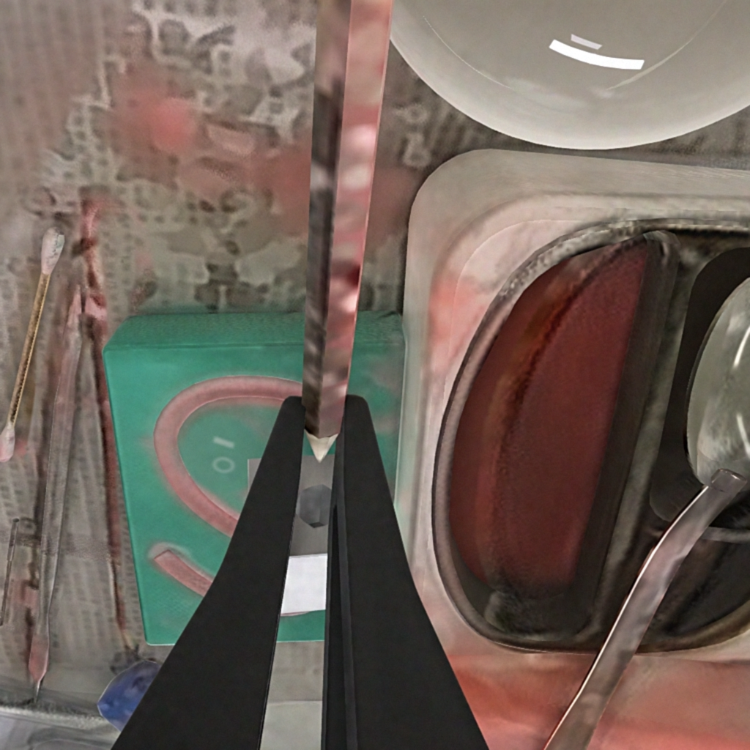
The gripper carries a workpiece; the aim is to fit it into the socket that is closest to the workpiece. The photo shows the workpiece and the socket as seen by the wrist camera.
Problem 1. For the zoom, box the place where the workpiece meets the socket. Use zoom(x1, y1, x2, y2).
zoom(190, 300, 440, 550)
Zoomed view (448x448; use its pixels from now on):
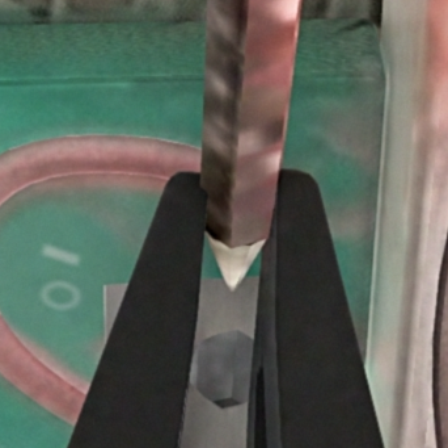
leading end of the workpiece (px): [232, 287]
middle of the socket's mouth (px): [230, 368]
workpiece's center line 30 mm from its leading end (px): [249, 78]
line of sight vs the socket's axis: 22.6°
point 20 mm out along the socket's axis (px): [238, 284]
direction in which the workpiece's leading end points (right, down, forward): [-0.11, 0.65, 0.75]
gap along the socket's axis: 14.2 mm
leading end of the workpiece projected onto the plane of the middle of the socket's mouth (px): [227, 346]
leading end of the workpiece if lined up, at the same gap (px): [235, 311]
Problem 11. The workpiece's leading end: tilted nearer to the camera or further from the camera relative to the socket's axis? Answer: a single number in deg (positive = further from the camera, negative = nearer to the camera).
-7.3
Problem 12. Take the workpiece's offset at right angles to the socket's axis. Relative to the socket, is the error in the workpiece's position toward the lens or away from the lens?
Away from the lens
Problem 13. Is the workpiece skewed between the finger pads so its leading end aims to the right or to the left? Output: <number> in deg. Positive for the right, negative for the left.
2.2
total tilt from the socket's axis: 7.3°
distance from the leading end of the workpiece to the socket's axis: 2.6 mm
